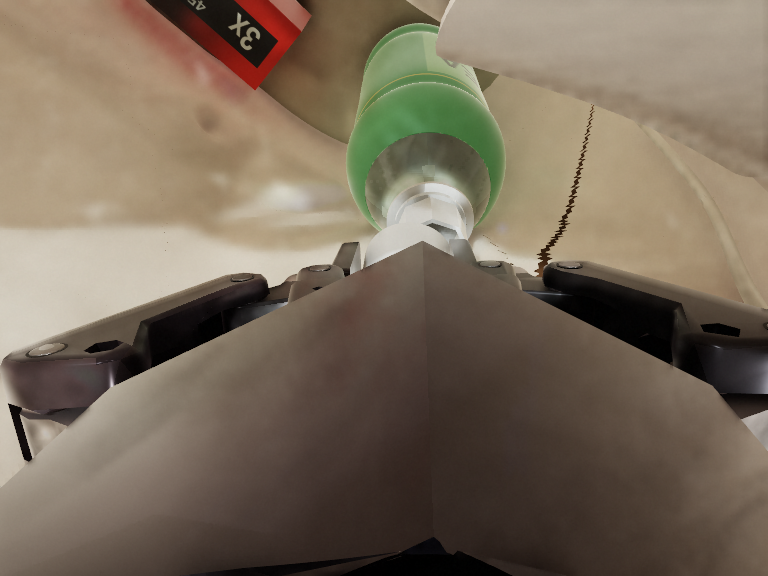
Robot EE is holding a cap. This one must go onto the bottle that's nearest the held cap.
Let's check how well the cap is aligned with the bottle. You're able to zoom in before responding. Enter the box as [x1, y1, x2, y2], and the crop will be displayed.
[280, 140, 480, 340]
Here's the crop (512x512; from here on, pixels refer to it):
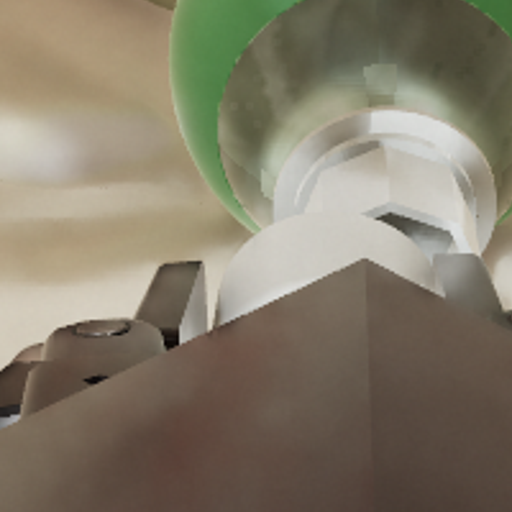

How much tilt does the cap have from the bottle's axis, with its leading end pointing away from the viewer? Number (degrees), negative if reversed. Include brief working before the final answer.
If it were straight, the cap would be seen about 35° from end-on
It's seen about 30° from end-on
Its rear end leans 35 - 30 = 5° toward the viewer, so its leading end points away from the viewer
Answer: 5

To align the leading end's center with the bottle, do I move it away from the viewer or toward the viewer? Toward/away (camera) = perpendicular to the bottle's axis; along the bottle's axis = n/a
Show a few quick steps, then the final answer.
Leading end at (330, 313), bottle at (390, 284)
Gap along the axis ≈ 3.7 mm
Pushed straight on, it lands at (329, 297)
Its miss has a component of 10.9 px away from the viewer
Scale that way ≈ 6.26 px/mm
Offset = 10.9 / 6.26 = 1.7 mm
Answer: toward

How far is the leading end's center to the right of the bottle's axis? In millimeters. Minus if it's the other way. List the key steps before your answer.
Leading end at (330, 313), bottle at (390, 284)
Gap along the axis ≈ 3.7 mm
Pushed straight on, it lands at (329, 297)
Its miss has a component of 60.8 px to the left
Scale that way ≈ 7.52 px/mm
Offset = 60.8 / 7.52 = 8.1 mm
Answer: -8.1

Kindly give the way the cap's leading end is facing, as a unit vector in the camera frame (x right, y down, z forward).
[0.05, -0.55, 0.84]
